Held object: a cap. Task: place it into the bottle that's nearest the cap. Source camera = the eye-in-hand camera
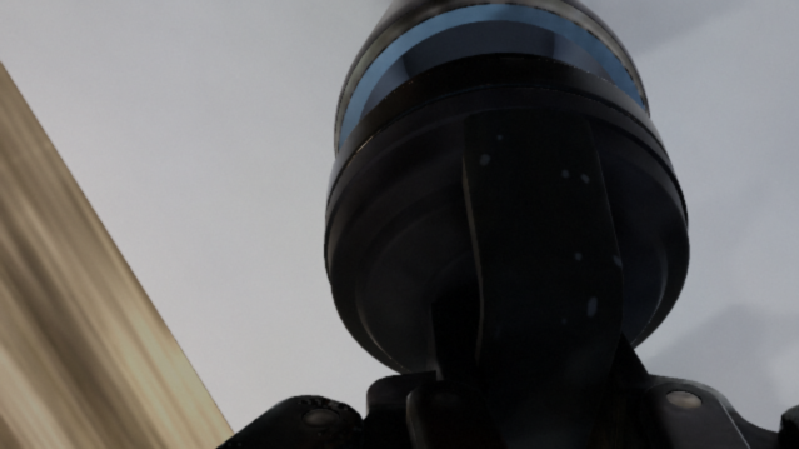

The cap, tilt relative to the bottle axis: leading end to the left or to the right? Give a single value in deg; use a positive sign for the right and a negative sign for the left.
-1
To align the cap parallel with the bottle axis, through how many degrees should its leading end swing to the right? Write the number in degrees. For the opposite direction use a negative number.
1
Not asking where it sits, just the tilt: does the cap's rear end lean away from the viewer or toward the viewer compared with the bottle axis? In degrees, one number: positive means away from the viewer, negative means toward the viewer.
22
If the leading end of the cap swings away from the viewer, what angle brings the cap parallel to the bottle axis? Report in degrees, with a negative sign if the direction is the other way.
22
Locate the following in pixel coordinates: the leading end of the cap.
[493, 182]
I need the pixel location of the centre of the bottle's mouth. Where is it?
[492, 163]
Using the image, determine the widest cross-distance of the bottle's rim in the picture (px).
284
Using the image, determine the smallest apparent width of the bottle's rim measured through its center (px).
269
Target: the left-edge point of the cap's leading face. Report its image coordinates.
[347, 203]
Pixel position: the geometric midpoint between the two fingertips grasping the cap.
[510, 347]
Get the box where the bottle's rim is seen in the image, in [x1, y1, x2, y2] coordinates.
[352, 19, 635, 290]
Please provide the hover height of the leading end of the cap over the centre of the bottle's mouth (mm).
15
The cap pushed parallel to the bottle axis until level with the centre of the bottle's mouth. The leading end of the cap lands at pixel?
[490, 164]
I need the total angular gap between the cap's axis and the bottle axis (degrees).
22
